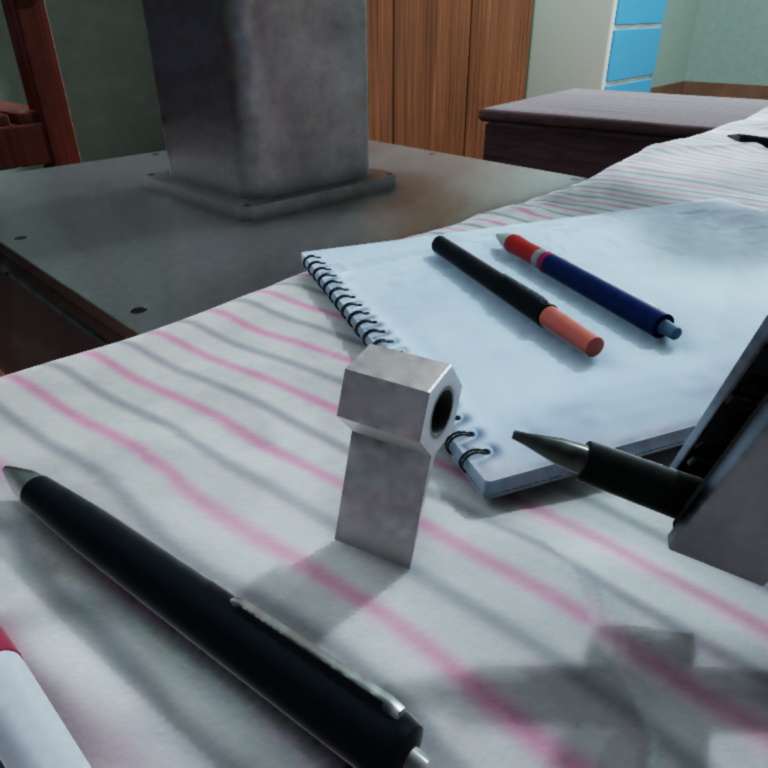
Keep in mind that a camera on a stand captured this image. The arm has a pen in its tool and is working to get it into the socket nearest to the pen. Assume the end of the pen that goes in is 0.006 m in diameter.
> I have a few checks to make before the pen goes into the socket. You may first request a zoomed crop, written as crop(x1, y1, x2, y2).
crop(360, 300, 640, 580)
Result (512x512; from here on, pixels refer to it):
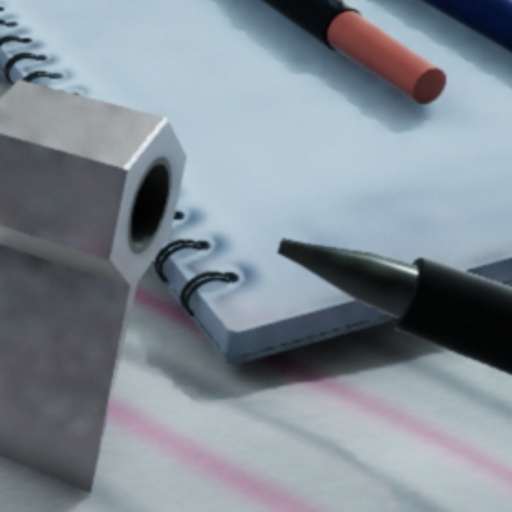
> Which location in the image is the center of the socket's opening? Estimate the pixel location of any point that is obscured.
[150, 205]
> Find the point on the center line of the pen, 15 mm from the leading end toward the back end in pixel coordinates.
[398, 289]
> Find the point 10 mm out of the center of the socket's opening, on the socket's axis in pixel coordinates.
[222, 226]
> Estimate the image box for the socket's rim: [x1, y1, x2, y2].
[130, 163, 168, 247]
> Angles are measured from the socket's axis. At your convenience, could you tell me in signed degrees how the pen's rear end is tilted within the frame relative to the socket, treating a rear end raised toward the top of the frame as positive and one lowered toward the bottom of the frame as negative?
-3.8°
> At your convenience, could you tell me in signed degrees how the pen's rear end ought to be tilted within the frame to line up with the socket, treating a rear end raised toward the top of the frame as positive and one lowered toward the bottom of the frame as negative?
+3.8°
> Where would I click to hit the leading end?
[280, 245]
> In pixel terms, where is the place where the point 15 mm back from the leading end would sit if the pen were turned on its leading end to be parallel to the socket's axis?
[402, 281]
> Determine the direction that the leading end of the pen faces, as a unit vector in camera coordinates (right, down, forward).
[-0.93, -0.34, 0.12]
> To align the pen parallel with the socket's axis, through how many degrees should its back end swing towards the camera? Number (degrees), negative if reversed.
19.4
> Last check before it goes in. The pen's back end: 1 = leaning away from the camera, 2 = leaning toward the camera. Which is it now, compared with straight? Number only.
1
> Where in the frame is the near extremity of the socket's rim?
[135, 201]
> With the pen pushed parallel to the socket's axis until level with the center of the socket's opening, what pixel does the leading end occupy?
[150, 207]
